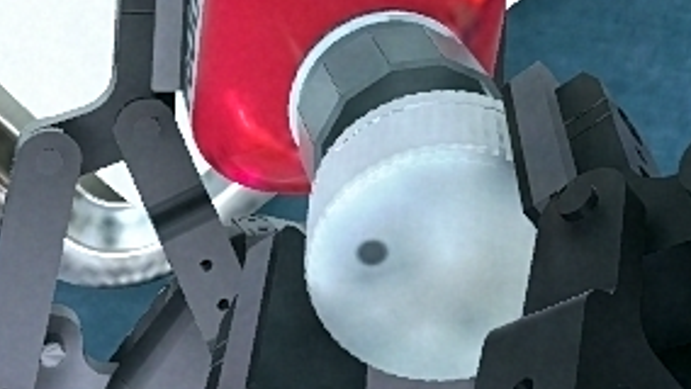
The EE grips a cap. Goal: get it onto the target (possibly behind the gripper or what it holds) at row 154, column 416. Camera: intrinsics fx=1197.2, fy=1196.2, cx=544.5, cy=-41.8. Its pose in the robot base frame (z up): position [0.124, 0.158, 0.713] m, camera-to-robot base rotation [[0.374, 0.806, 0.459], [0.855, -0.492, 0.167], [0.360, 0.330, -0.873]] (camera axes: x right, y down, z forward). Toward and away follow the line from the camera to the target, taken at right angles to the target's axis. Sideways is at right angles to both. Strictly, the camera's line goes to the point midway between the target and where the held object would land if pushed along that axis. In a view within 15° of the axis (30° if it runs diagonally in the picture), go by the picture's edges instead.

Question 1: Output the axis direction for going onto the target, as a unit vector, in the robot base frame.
[0.00, 0.00, -1.00]
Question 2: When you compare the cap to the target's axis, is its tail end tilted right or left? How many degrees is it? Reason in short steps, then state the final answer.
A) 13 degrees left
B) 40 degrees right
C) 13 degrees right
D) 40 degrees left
Leading end at (442, 204)
10 mm back along its center line: (445, 240)
If it were straight, that would be at (461, 237)
The difference has a component of 15.2 px left
At about 6.79 px/mm, that's 15.2 / 6.79 = 2.2 mm
Its tail end leans asin(2.2 / 10) = 13° that way, so its leading end points right
=> A
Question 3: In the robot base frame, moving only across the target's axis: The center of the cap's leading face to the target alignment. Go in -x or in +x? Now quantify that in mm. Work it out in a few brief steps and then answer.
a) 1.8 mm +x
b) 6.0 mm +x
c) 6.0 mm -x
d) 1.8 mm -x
Move right ≈ 0.3 mm, along [0.01, 1.00, 0.00]
Move away from the camera ≈ -1.8 mm, along [1.00, -0.01, 0.00]
x: 0.3 × 0.01 + -1.8 × 1.0 = -1.8 mm
=> d
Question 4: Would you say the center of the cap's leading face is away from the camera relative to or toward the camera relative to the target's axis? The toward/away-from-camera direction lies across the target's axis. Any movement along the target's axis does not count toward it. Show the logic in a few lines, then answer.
Leading end at (442, 204), target at (416, 154)
Gap along the axis ≈ 13.3 mm
Pushed straight on, it lands at (419, 163)
Its miss has a component of 9.2 px away from the camera
Scale that way ≈ 5.06 px/mm
Offset = 9.2 / 5.06 = 1.8 mm
=> Away
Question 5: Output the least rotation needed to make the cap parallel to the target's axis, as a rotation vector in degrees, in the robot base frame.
[-13, 5, 0]
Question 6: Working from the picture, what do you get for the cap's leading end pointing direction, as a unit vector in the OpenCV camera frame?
[-0.13, -0.36, 0.92]
